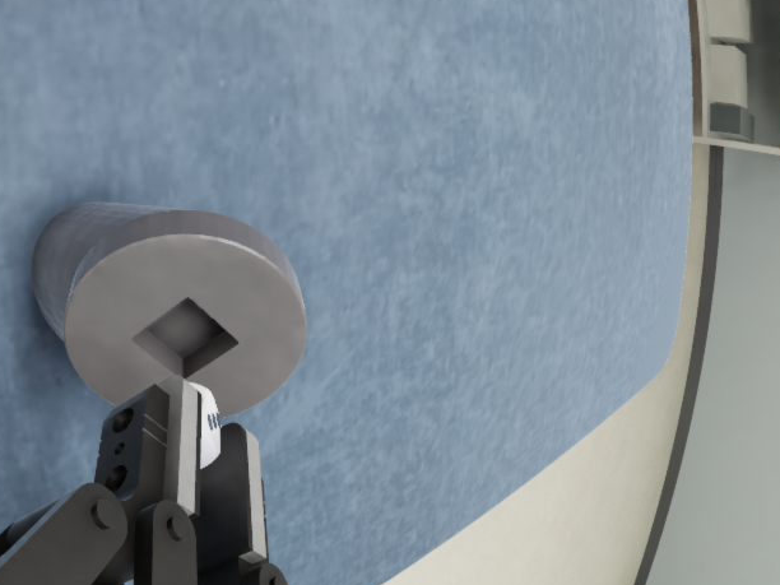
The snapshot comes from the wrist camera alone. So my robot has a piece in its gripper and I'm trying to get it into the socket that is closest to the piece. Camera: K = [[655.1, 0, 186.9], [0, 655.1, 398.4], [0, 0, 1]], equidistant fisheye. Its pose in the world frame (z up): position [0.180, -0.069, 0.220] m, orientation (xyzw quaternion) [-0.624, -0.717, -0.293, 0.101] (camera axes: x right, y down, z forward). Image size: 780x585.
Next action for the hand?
Turn the piece 25 deg counterclockwise, as seen from its rear end. Then slide it straight in.
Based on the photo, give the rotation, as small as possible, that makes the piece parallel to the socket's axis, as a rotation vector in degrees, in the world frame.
[-1, -1, 0]
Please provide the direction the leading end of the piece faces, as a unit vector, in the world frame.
[-0.53, 0.36, -0.77]
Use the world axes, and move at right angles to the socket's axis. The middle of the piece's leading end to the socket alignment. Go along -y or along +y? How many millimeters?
+y, 0.5 mm
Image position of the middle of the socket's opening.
(185, 340)
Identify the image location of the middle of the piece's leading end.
(183, 403)
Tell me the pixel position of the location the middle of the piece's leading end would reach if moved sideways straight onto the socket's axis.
(185, 403)
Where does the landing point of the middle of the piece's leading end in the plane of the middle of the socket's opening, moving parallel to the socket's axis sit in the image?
(183, 340)
